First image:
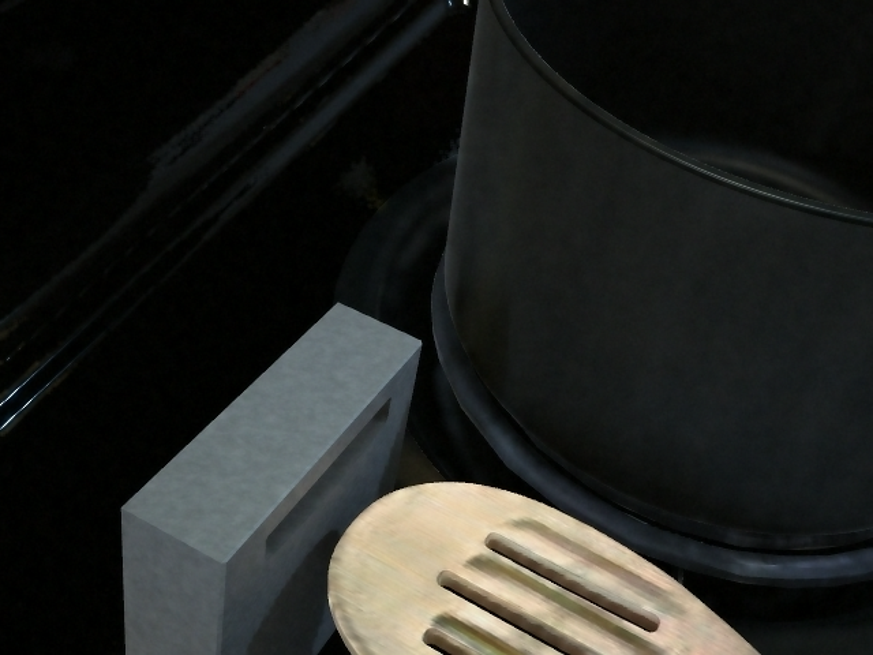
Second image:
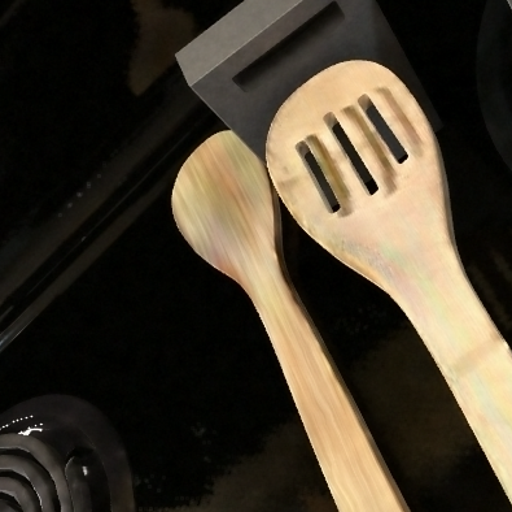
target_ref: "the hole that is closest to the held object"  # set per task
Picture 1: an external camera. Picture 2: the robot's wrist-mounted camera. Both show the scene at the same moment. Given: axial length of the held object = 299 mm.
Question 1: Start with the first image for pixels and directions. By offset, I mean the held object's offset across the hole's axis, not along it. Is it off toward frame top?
No

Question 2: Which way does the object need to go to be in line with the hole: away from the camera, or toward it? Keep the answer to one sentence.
It needs to go toward the camera.

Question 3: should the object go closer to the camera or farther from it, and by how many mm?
closer to the camera, 8.0 mm

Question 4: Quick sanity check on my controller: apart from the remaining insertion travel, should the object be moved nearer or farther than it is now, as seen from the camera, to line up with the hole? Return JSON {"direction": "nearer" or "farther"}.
{"direction": "nearer"}
